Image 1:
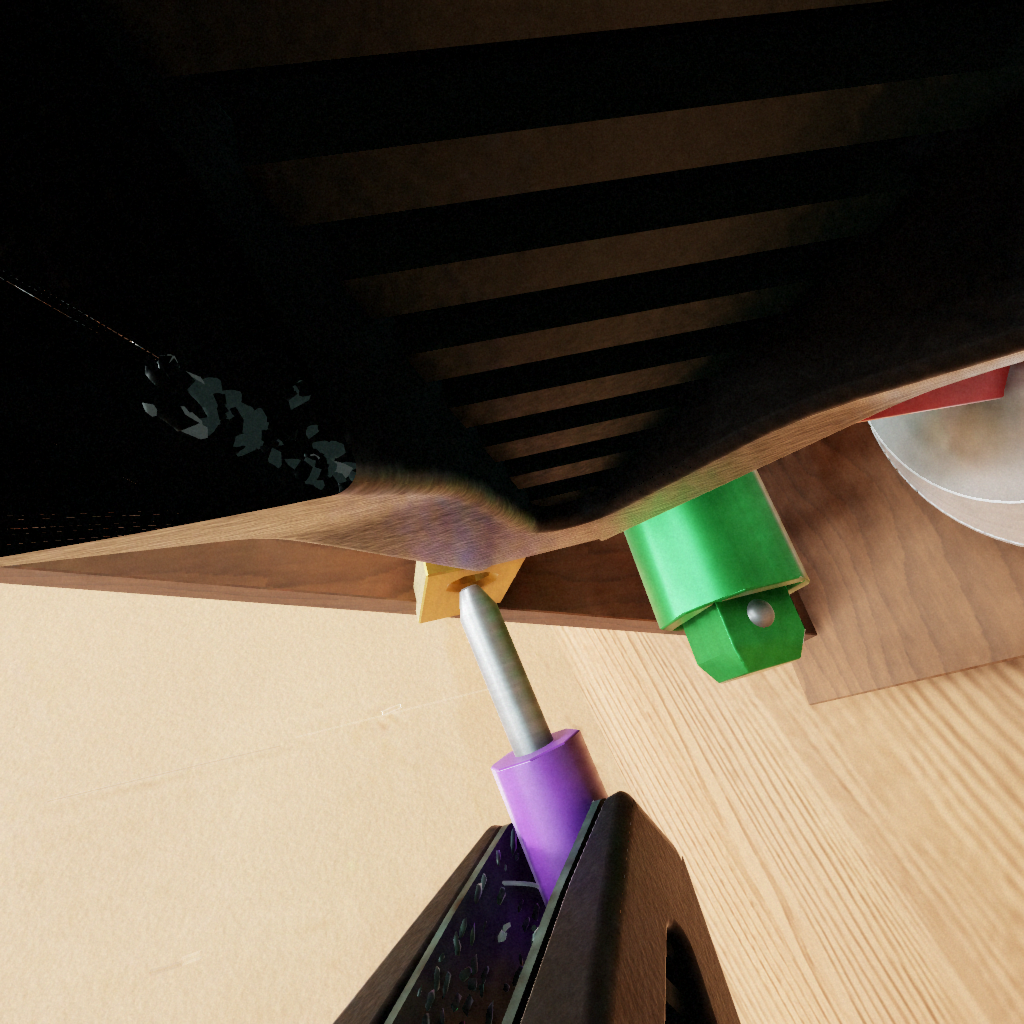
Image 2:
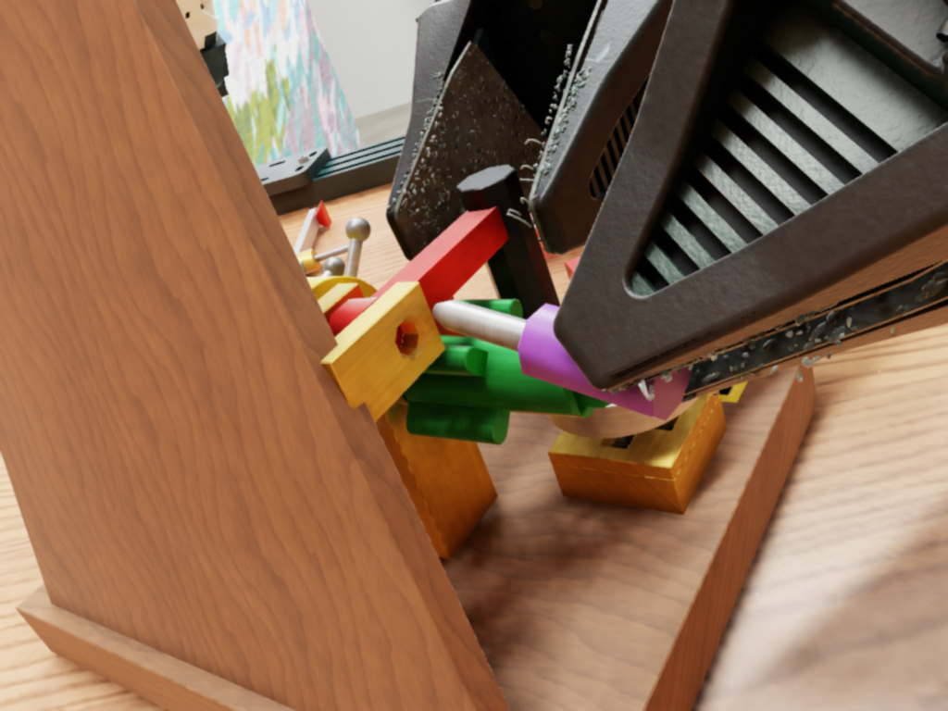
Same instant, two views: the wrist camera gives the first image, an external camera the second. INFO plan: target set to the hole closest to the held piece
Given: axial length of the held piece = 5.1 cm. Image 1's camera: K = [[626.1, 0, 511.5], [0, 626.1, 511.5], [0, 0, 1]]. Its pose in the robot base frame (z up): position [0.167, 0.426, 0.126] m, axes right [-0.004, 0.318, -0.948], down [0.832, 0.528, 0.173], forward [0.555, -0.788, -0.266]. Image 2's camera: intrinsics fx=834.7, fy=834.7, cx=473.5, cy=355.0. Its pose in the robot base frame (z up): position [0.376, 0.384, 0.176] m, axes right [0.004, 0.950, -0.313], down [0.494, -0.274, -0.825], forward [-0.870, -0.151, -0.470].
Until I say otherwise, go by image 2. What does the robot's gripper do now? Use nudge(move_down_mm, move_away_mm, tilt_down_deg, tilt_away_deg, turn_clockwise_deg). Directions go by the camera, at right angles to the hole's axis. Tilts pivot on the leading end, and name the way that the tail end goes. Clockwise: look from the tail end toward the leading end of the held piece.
nudge(5.4, -4.5, -13, 2, 0)
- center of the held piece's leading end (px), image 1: (468, 587)
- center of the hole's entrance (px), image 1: (472, 582)
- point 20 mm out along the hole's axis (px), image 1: (504, 705)
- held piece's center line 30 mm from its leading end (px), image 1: (548, 781)
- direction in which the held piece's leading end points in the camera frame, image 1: [-0.39, -0.90, 0.18]
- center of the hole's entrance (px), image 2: (410, 337)
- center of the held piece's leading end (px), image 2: (436, 310)
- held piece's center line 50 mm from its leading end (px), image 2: (667, 379)
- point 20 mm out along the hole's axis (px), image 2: (495, 340)
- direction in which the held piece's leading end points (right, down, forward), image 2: [-0.76, -0.25, 0.60]
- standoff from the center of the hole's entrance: 2.6 mm
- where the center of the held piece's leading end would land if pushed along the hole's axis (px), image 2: (426, 310)
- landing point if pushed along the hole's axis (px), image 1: (464, 570)
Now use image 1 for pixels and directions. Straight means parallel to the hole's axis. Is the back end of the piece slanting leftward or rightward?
It slants rightward.
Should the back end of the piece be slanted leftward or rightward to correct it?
It should be slanted leftward.
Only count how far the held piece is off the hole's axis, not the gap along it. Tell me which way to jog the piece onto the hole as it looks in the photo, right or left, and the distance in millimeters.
Right, 0.8 millimeters
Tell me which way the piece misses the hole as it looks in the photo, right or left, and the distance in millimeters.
Left, 0.8 millimeters
